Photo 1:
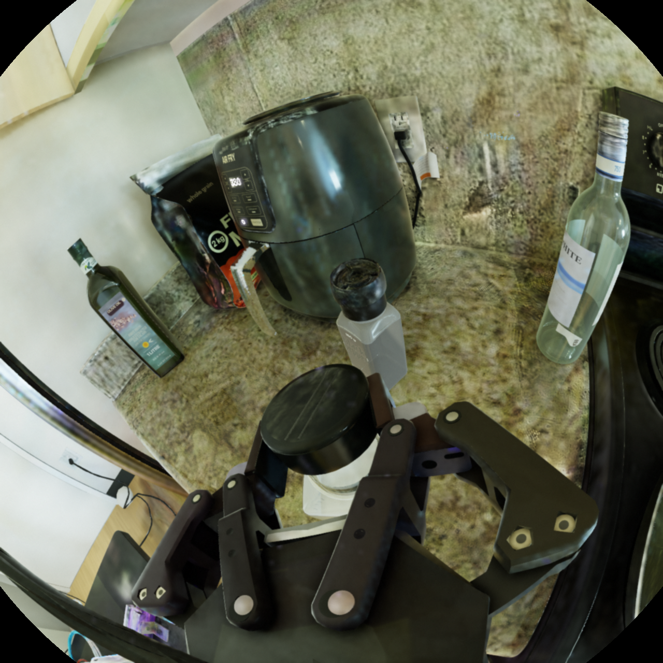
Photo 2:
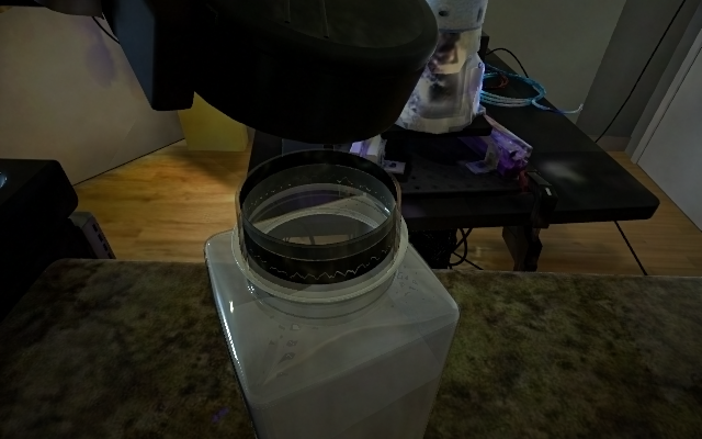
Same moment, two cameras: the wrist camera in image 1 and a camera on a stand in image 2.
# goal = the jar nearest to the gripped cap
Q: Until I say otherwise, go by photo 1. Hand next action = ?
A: Swing the gripped cap's upper end 11° right and 18° toward the bottom of the picture, pivoting on its bottom. Shift the gripped cap 3.8 mm left and 1.5 mm toward the top of the picture. Then guide it straight on.
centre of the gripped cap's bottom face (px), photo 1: (328, 428)
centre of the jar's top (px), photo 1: (339, 450)
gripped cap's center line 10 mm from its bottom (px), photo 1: (319, 415)
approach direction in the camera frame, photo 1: [0.27, 0.66, 0.70]
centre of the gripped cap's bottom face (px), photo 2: (295, 62)
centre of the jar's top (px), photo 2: (319, 190)
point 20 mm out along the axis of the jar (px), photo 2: (316, 128)
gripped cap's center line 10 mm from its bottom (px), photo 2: (305, 21)
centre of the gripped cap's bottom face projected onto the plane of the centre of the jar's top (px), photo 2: (305, 191)
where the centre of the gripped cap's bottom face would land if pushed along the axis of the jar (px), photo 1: (346, 452)

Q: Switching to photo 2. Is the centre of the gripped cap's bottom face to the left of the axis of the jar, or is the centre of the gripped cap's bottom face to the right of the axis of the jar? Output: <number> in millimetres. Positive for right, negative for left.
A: -4.1

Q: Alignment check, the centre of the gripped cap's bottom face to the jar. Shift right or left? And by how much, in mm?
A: 4.1 mm right
